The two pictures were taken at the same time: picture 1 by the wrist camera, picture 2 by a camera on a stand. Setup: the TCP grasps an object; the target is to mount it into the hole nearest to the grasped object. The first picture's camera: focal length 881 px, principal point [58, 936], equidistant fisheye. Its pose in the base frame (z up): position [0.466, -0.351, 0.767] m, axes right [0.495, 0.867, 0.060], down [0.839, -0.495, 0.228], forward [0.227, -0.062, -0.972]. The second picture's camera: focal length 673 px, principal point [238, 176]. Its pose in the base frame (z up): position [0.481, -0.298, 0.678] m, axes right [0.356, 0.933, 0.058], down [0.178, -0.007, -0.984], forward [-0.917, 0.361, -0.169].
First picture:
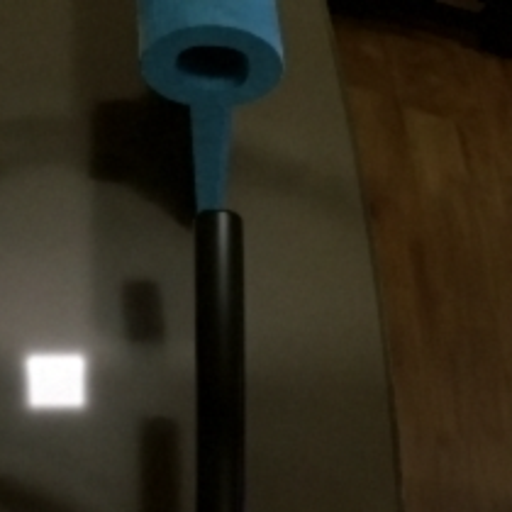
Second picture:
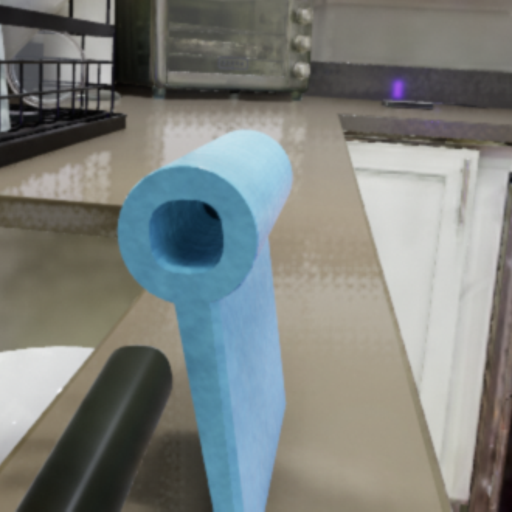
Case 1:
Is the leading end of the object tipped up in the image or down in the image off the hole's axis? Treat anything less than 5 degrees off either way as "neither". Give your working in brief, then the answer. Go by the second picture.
Leading end at [143, 368]
20 mm back along its center line: [81, 489]
If it were straight, that would be at [78, 462]
The difference has a component of 27.9 px down in the image
At about 9.91 px/mm, that's 27.9 / 9.91 = 2.8 mm
Its back end leans asin(2.8 / 20) = 8° that way, so its leading end points up in the image
Final answer: Up
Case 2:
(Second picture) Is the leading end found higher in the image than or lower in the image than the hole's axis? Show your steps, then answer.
Leading end at [143, 368], hole at [186, 237]
Gap along the axis ≈ 26.2 mm
Pushed straight in, it lands at [193, 296]
Its miss has a component of 59.0 px down in the image
Scale that way ≈ 6.12 px/mm
Offset = 59.0 / 6.12 = 9.6 mm
Final answer: Lower
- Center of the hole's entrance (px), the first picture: [212, 68]
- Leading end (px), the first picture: [217, 215]
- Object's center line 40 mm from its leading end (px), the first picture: [220, 439]
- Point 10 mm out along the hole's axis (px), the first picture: [215, 109]
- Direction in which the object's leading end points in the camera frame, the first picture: [0.00, -0.93, -0.36]
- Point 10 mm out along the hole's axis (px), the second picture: [169, 254]
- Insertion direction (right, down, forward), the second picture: [0.16, -0.16, 0.97]
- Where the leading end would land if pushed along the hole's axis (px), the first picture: [210, 102]
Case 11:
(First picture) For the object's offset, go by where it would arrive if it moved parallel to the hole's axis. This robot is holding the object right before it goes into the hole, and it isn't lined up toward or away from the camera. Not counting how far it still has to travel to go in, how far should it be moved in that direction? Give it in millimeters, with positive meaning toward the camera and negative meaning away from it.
+9.7 mm
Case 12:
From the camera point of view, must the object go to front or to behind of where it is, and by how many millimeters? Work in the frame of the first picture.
To front, 9.7 mm
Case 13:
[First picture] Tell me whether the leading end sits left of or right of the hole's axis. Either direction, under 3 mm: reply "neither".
neither
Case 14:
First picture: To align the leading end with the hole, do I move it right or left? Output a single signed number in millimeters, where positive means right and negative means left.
0.7
